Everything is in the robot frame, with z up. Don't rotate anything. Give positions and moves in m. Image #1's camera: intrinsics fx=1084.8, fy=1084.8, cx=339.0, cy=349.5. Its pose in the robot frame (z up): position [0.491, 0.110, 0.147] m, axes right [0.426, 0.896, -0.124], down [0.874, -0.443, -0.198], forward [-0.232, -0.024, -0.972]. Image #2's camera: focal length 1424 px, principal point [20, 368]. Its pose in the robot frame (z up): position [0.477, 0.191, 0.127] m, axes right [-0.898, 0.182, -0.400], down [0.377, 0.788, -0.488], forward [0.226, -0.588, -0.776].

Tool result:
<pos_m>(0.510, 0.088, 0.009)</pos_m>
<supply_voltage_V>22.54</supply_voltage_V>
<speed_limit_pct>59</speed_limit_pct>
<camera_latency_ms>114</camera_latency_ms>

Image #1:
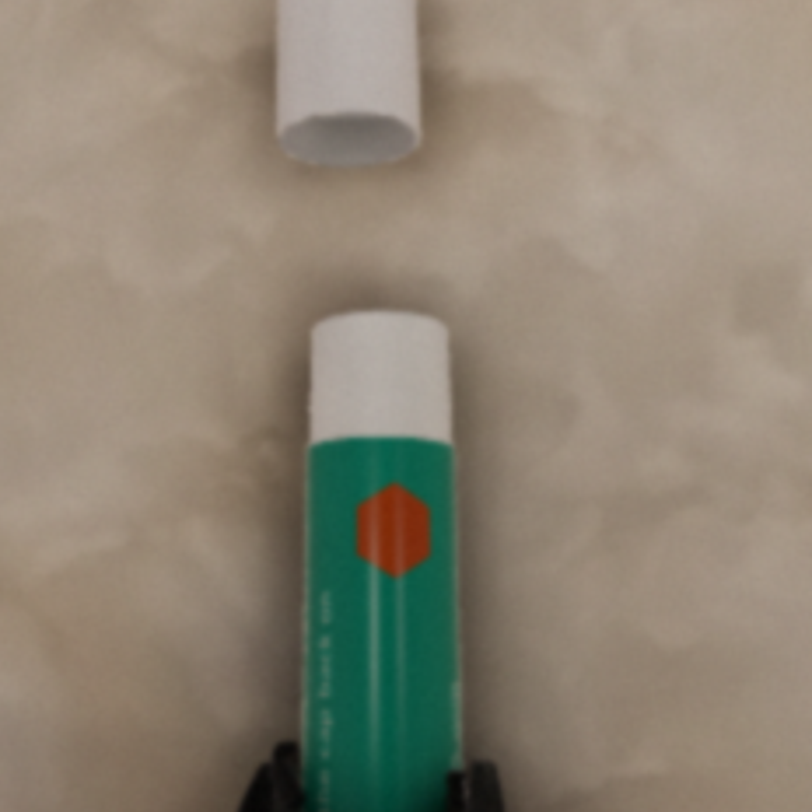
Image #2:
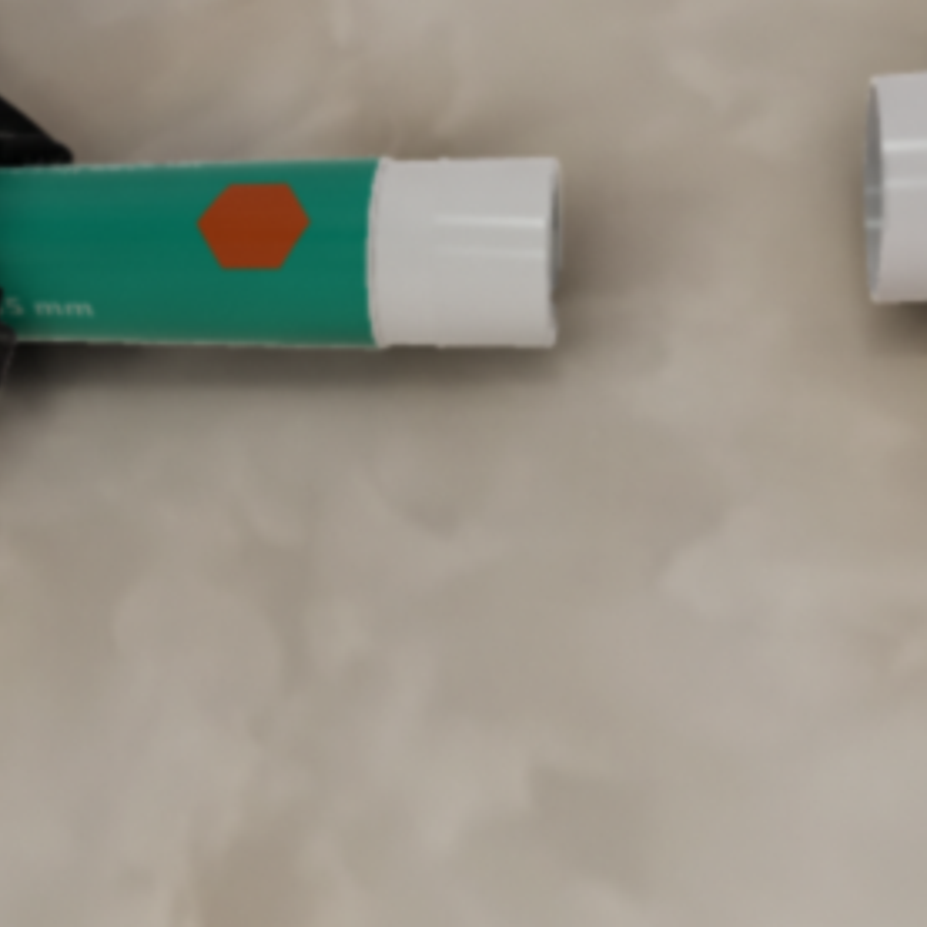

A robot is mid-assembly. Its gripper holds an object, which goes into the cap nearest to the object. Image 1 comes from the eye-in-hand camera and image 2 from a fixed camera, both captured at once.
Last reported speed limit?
59%
